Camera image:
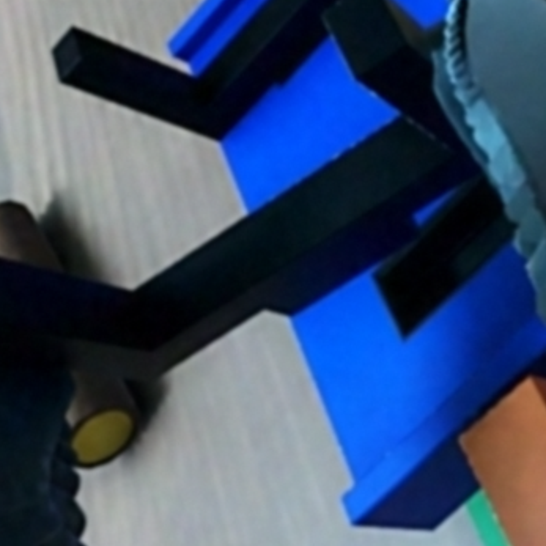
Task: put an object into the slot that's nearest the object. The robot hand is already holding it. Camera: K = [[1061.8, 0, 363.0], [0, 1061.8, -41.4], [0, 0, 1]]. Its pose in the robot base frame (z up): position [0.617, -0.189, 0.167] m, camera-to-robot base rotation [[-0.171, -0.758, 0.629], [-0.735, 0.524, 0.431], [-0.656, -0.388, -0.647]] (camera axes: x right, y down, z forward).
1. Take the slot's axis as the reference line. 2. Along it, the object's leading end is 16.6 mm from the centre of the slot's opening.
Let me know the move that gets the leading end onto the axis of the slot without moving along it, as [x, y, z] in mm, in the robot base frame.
[2.5, -2.8, 0.0]

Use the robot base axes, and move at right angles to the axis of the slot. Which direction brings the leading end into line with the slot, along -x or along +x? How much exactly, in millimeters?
2.5 mm +x

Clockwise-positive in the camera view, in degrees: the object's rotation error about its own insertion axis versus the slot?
7°

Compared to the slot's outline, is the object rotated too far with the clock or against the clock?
with

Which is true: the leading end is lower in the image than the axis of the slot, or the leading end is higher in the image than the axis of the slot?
lower

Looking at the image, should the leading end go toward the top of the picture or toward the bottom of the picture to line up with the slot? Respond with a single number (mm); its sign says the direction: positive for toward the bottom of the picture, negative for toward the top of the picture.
-3.7

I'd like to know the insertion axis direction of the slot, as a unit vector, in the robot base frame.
[0.00, 0.00, -1.00]

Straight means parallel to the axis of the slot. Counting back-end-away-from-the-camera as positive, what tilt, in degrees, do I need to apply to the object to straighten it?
16 degrees

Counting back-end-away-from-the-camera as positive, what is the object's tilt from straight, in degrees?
-16 degrees

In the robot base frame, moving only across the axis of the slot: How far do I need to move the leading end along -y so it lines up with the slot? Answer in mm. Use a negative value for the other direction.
2.8

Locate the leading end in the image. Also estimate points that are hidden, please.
(351, 252)

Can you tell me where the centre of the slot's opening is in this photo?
(443, 252)

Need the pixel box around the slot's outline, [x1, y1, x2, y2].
[377, 172, 515, 332]

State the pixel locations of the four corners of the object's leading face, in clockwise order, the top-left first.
(279, 265), (402, 187), (427, 237), (300, 317)

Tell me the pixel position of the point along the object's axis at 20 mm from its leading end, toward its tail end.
(274, 219)

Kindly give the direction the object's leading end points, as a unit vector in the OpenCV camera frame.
[0.42, 0.41, 0.81]

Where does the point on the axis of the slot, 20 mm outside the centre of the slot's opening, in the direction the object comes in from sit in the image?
(346, 218)

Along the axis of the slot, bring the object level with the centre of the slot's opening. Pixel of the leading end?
(431, 277)

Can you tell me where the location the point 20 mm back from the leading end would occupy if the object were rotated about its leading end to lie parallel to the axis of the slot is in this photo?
(235, 215)
